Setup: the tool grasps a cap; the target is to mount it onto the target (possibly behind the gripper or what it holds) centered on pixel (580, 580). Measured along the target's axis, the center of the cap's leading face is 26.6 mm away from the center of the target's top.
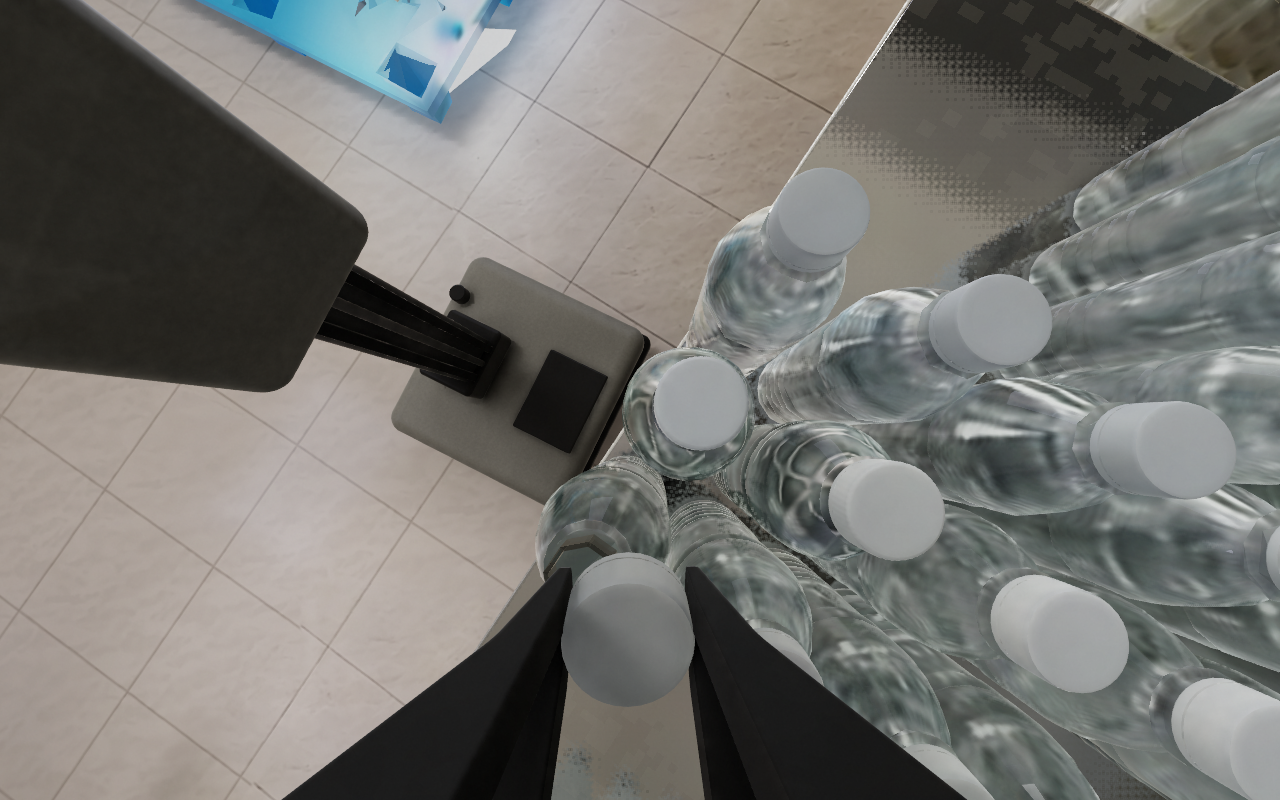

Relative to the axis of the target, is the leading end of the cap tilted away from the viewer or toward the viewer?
toward
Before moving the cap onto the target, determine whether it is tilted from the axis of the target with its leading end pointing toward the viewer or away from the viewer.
toward
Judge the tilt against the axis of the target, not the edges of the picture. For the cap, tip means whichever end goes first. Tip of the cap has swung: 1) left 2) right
1
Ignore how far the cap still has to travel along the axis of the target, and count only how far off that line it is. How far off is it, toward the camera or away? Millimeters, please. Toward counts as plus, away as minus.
+7.0 mm
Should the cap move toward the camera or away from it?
away
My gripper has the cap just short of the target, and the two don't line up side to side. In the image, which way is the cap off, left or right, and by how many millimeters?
Right, 14.1 mm
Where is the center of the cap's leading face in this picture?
(628, 608)
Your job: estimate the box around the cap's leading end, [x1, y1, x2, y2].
[568, 551, 687, 664]
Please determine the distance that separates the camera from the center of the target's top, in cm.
14.7 cm
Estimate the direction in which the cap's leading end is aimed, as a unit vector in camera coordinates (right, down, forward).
[-0.03, -0.10, 0.99]
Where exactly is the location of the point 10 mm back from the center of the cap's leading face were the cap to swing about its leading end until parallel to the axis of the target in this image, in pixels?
(625, 626)
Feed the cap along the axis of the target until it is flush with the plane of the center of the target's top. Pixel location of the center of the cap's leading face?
(633, 574)
